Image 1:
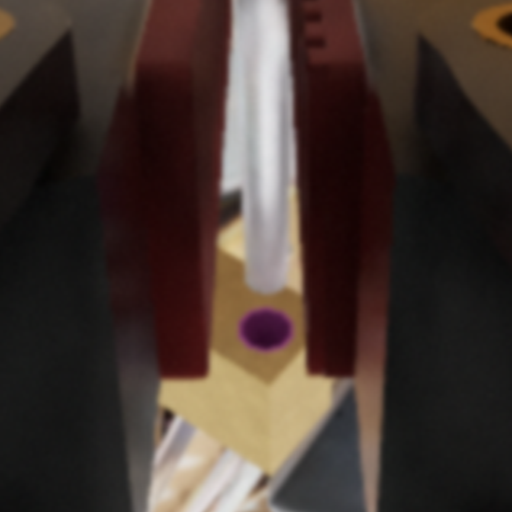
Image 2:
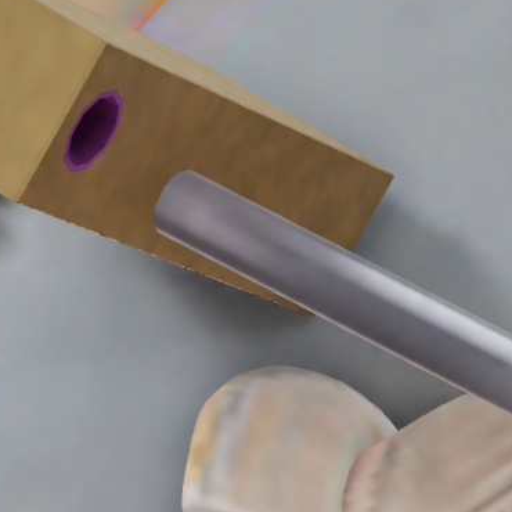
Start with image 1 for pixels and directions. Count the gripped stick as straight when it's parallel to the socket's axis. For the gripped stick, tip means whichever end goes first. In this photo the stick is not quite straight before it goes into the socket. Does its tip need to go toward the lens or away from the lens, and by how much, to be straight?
Toward the lens, 4°

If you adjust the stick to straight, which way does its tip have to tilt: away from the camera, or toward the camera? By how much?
Toward the camera, 4 degrees

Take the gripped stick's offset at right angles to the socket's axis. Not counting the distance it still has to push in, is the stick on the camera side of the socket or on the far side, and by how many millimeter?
On the far side, 2.3 mm.

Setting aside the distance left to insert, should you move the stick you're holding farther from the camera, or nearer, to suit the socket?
Nearer
